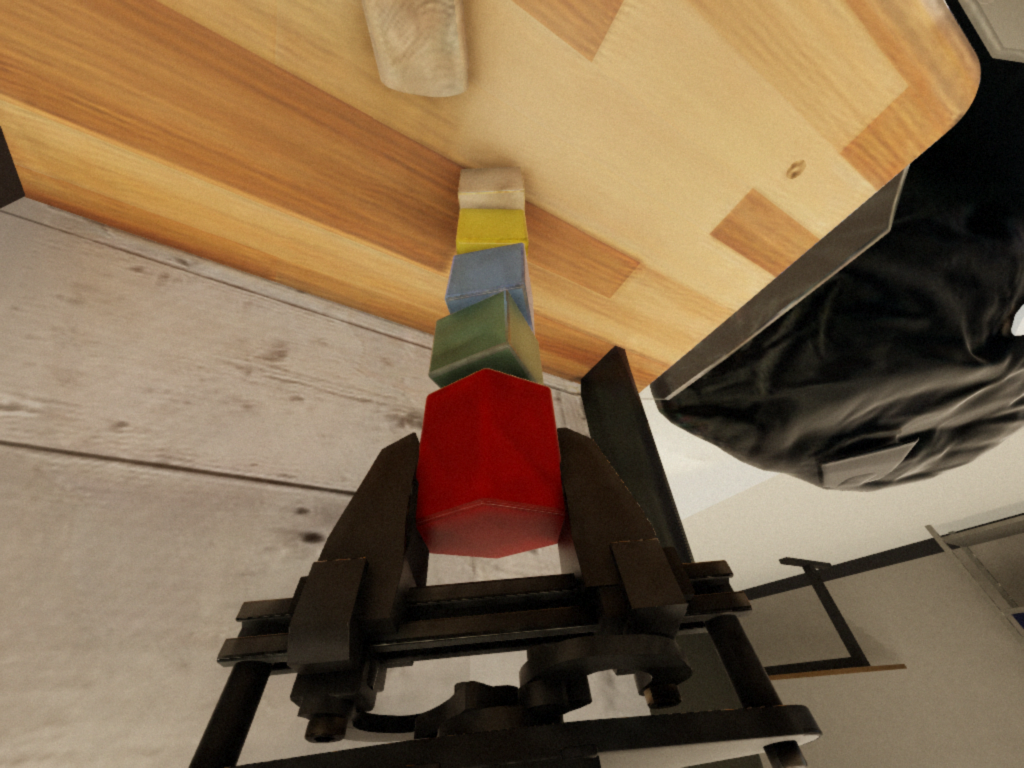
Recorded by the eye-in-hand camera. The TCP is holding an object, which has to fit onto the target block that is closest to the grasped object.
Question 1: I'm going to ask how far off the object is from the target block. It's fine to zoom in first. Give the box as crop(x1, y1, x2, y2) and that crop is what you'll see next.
crop(390, 330, 670, 610)
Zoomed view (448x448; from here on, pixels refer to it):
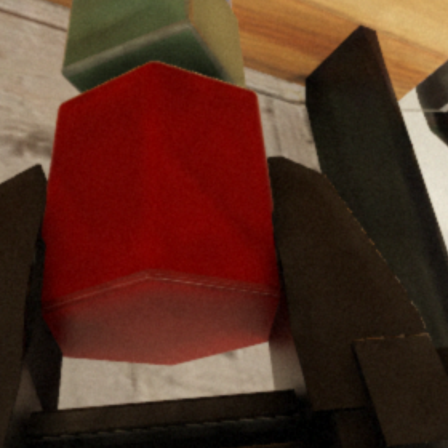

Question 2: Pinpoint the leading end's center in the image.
x=162, y=129

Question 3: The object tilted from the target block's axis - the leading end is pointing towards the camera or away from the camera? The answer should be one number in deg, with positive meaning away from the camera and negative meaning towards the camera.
-1

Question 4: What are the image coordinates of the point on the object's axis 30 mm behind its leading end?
x=168, y=272

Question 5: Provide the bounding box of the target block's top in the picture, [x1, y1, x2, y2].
[57, 21, 251, 149]

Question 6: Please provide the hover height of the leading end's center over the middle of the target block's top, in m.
0.007 m

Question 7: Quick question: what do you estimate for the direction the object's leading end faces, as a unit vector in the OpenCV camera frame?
[-0.07, -0.76, 0.65]

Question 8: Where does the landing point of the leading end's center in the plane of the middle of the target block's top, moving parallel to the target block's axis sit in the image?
x=161, y=101

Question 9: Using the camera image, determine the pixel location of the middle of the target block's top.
x=158, y=92

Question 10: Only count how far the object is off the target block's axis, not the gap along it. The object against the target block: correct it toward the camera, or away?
toward the camera

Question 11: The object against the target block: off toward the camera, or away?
away

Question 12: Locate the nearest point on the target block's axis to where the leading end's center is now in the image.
x=159, y=121

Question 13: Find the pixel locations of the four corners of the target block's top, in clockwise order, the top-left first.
x=57, y=76, x=192, y=21, x=251, y=107, x=132, y=149

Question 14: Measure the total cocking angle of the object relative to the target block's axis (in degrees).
1°
